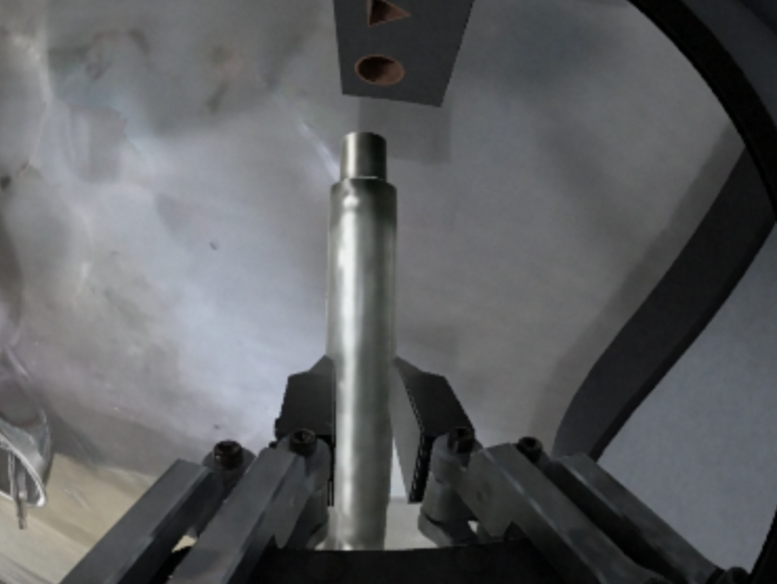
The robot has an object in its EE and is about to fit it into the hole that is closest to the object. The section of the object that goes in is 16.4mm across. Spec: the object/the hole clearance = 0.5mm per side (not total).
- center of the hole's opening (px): (379, 70)
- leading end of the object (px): (363, 143)
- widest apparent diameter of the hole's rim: 45 px
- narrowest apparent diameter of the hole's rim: 27 px
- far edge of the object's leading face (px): (362, 153)
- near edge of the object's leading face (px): (364, 131)
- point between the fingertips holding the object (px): (358, 358)
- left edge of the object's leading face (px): (340, 142)
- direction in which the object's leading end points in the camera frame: [0.02, -1.00, 0.03]
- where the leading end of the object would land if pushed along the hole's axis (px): (373, 70)
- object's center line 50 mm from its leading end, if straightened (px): (344, 278)
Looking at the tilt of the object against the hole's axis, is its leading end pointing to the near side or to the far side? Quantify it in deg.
0°
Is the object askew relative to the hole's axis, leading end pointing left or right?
left
